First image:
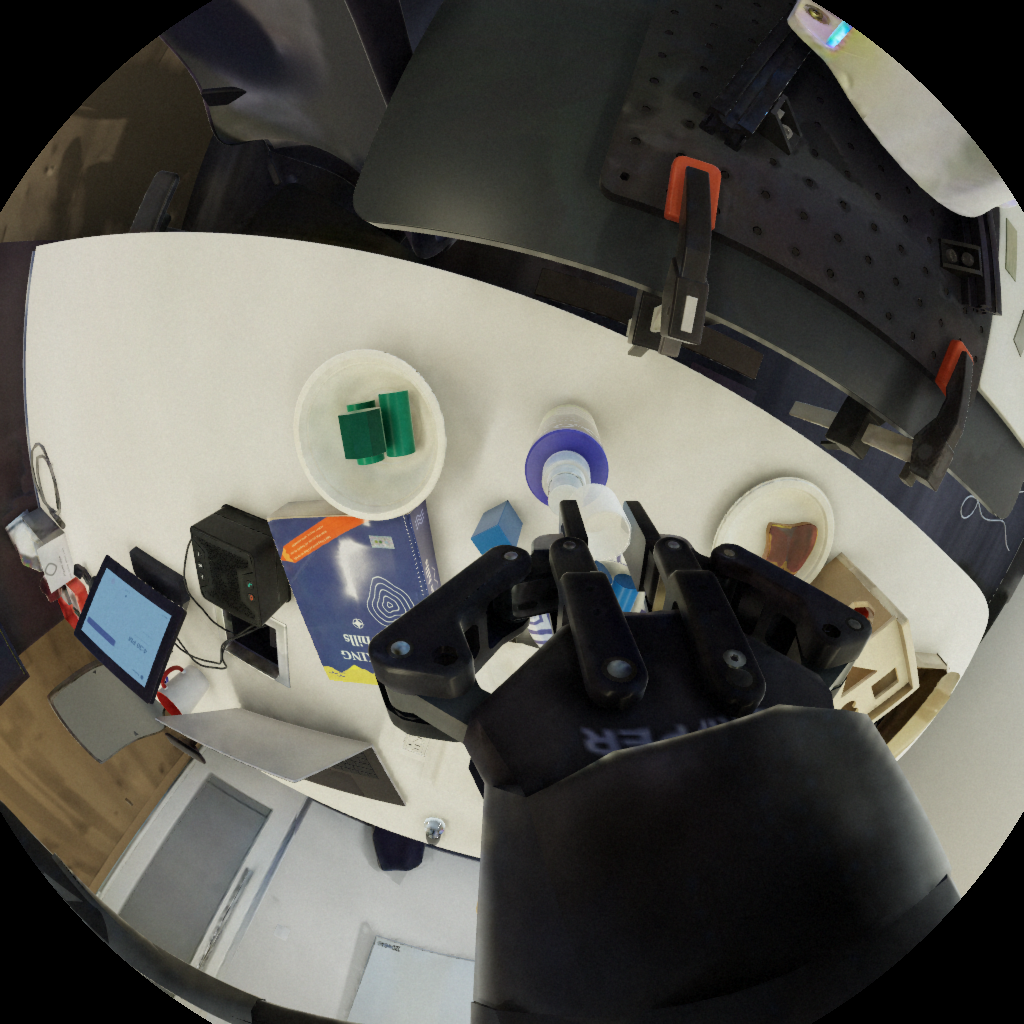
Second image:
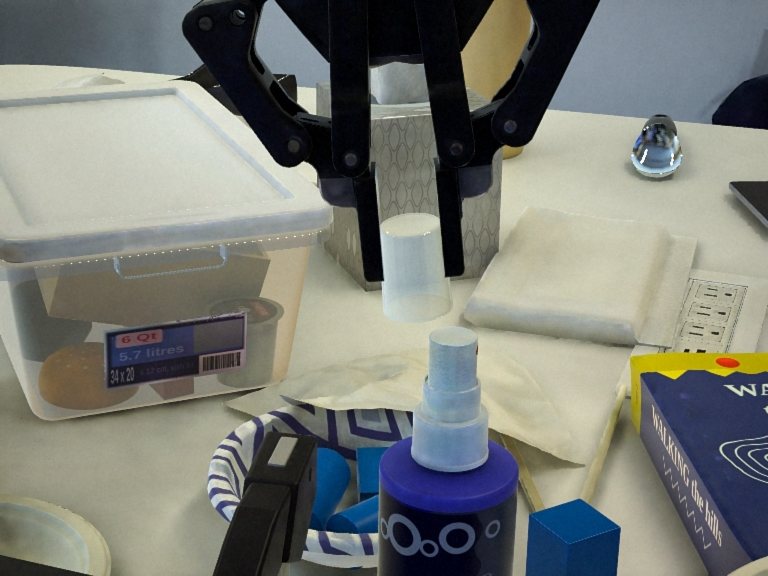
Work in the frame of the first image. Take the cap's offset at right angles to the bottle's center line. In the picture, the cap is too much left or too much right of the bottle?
Too much right

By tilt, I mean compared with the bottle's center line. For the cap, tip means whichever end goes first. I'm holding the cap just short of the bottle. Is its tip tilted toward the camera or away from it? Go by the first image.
Away from the camera.

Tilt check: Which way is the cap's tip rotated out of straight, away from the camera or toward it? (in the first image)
The tip is rotated 1.9° away from the camera.

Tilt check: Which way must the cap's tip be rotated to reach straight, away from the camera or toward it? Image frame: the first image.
The tip must be rotated 1.9° toward the camera.

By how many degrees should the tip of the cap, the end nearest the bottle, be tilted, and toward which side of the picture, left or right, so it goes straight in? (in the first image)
6.8° to the right

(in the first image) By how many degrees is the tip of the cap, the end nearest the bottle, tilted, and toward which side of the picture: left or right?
6.8° to the left

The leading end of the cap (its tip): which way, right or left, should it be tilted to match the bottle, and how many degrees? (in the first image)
Right, 6.8°
